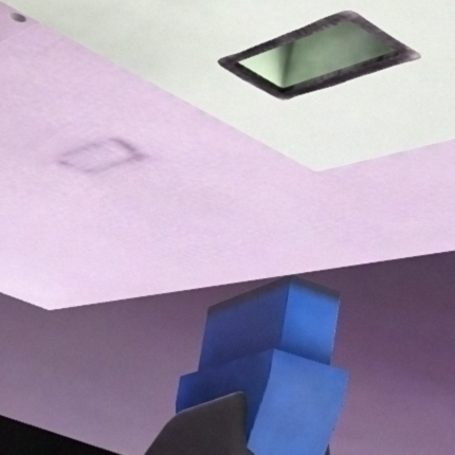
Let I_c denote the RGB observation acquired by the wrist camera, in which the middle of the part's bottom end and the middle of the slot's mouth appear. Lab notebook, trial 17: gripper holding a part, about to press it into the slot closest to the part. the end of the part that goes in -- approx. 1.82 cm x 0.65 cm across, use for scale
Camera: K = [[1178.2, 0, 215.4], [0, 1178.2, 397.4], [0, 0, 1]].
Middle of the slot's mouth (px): (313, 59)
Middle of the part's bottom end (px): (271, 299)
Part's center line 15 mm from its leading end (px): (251, 429)
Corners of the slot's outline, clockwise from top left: (230, 64), (349, 19), (402, 54), (281, 94)
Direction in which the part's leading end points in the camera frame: [0.16, -0.96, 0.22]
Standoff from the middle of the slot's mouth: 30 mm
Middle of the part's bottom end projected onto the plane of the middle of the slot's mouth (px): (318, 59)
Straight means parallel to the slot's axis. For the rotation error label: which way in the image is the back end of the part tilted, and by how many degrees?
Right, 2°
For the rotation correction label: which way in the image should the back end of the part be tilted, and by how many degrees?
Left, 2°
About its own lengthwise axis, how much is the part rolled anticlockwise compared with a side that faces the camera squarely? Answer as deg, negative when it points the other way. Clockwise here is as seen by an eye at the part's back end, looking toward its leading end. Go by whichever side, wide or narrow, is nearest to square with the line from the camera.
-29
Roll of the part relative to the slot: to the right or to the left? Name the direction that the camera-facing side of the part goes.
Left
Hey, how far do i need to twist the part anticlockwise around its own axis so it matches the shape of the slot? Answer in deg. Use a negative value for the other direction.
-11
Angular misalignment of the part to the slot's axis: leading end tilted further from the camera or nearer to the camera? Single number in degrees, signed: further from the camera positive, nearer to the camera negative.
+2
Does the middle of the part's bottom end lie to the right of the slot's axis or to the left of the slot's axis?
Right
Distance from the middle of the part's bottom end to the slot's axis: 1 mm
